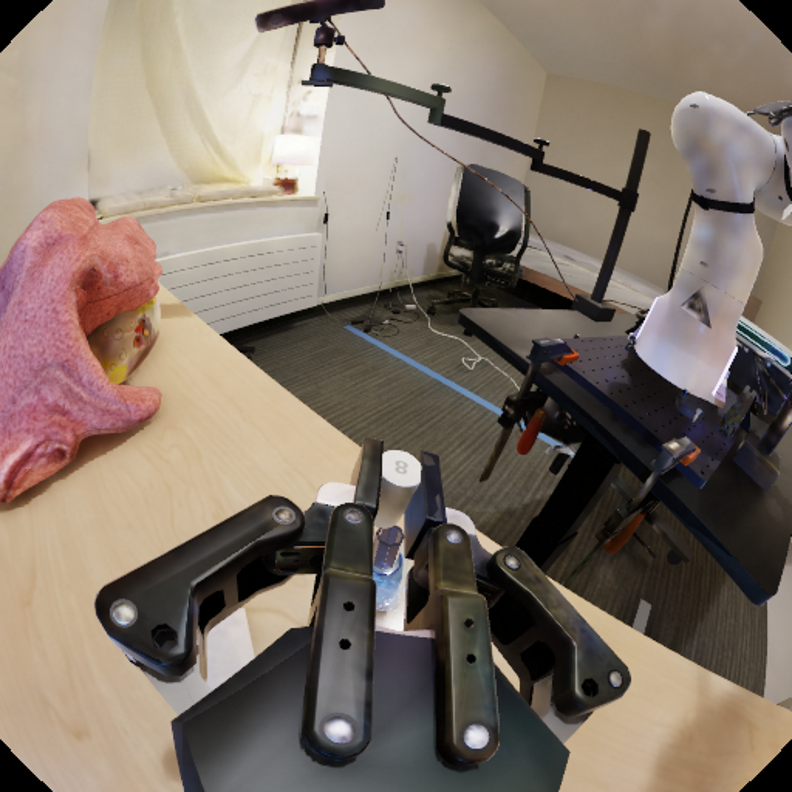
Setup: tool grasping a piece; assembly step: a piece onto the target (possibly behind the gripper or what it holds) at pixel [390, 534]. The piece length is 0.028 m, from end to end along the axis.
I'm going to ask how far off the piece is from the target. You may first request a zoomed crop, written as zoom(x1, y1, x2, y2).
zoom(270, 410, 440, 580)
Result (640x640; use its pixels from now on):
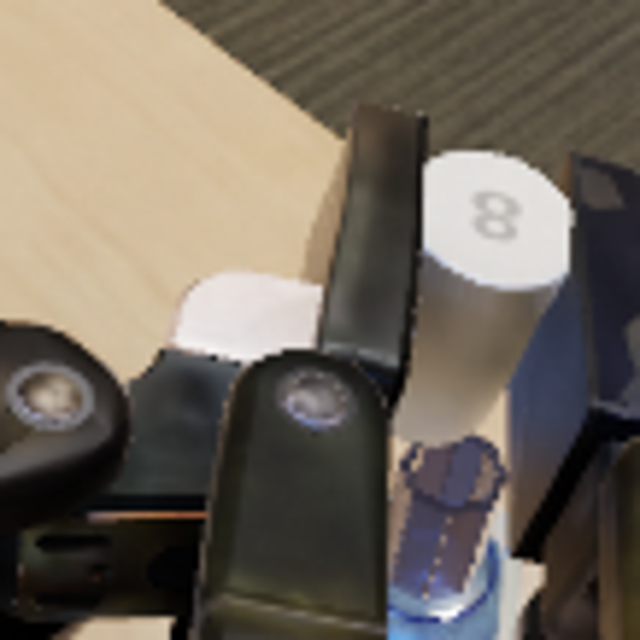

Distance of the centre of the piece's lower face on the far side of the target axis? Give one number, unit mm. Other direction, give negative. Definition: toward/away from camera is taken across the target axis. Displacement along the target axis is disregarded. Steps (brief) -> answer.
Leading end at [417, 375], target at [453, 469]
Gap along the axis ≈ 24.8 mm
Pushed straight on, it lands at [391, 494]
Its miss has a component of 38.4 px nearer to the camera
Scale that way ≈ 6.71 px/mm
Offset = 38.4 / 6.71 = 5.7 mm
Final answer: -5.7

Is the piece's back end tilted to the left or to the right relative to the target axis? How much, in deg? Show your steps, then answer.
Leading end at [417, 375]
20 mm back along its center line: [472, 264]
If it were straight, that would be at [443, 254]
The difference has a component of 30.9 px to the right
At about 10.42 px/mm, that's 30.9 / 10.42 = 3.0 mm
Its back end leans asin(3.0 / 20) = 9° that way, so its leading end points to the left
Final answer: right, 9°

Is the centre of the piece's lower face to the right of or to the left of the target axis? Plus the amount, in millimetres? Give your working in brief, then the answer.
Leading end at [417, 375], target at [453, 469]
Gap along the axis ≈ 24.8 mm
Pushed straight on, it lands at [391, 494]
Its miss has a component of 54.7 px to the left
Scale that way ≈ 8.27 px/mm
Offset = 54.7 / 8.27 = 6.6 mm
Final answer: left, 6.6 mm

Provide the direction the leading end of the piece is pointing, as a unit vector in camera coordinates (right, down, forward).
[-0.30, 0.76, 0.58]

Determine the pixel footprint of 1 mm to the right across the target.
8.2

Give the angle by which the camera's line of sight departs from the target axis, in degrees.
34°

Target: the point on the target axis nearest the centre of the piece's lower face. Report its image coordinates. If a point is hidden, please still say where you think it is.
[486, 350]
